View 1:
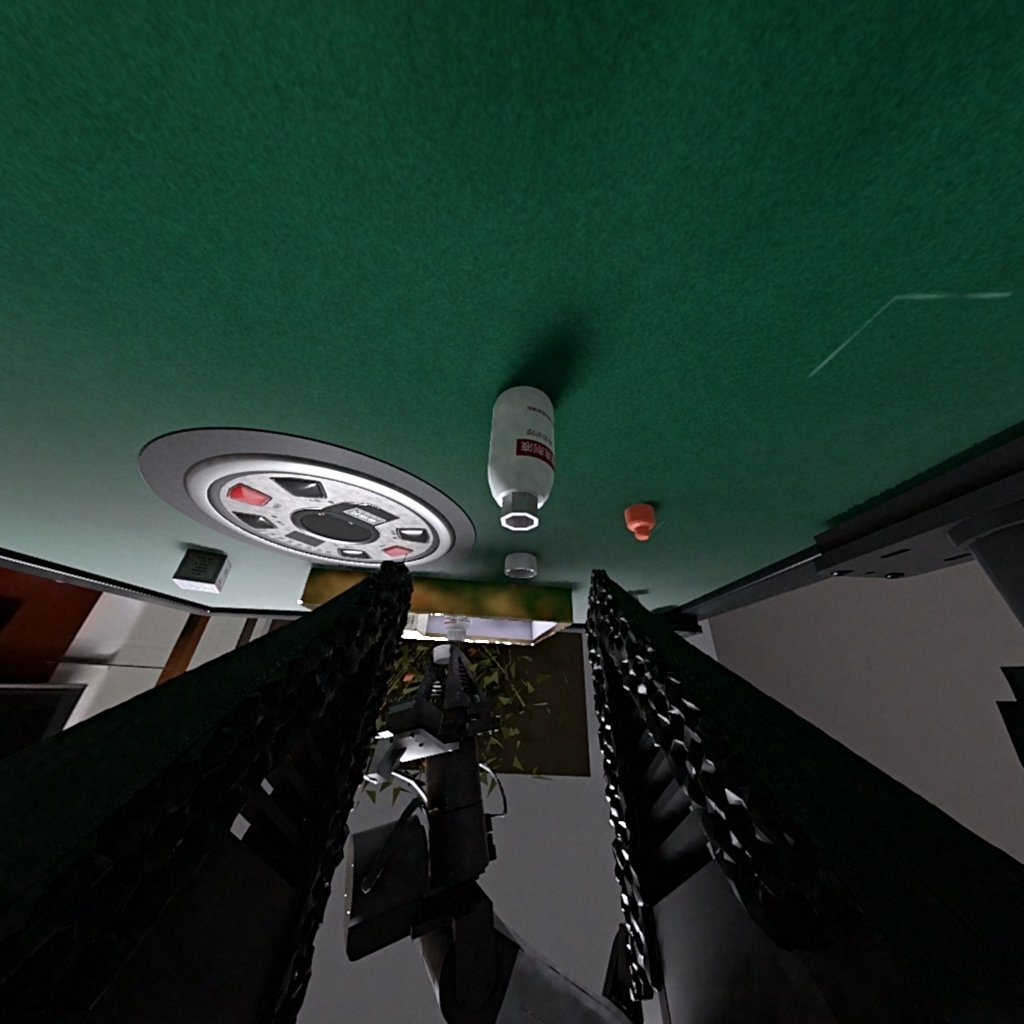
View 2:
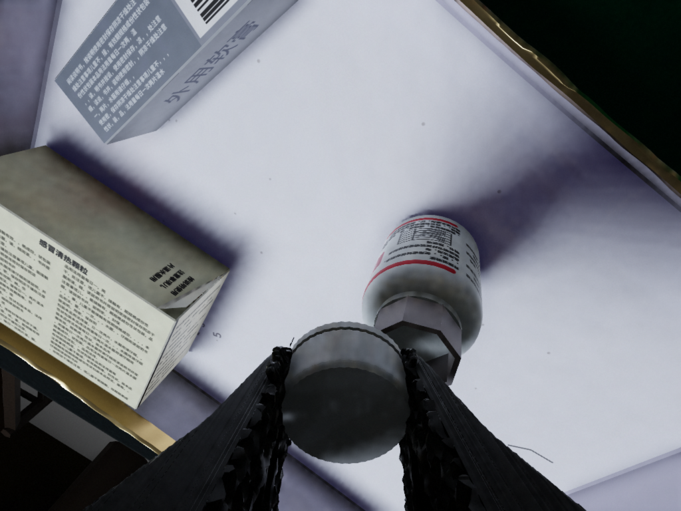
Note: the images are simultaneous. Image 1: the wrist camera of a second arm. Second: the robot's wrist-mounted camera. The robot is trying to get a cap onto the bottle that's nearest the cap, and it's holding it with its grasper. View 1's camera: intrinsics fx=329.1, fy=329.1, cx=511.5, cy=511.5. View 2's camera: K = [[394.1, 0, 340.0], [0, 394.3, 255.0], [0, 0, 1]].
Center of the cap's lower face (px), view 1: [445, 648]
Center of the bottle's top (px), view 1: [455, 641]
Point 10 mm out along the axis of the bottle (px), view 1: [454, 649]
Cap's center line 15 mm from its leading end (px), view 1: [445, 660]
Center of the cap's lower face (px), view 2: [345, 371]
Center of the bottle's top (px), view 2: [411, 359]
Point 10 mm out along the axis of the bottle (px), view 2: [407, 388]
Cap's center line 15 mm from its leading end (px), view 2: [344, 417]
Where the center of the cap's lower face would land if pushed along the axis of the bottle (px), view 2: [354, 348]
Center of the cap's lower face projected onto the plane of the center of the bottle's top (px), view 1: [446, 641]

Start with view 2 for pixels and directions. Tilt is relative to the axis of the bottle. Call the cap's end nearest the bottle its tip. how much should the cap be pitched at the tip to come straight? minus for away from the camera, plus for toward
+7°

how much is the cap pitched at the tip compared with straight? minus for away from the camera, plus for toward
-7°

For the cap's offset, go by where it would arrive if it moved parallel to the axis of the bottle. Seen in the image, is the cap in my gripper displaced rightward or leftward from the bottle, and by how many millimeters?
Leftward, 15 mm

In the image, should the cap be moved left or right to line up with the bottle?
Right

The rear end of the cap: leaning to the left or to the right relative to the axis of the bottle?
Right

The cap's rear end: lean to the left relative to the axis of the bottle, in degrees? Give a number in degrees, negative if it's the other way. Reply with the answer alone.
-13

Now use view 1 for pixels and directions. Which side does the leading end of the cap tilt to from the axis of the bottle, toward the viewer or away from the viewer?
Away
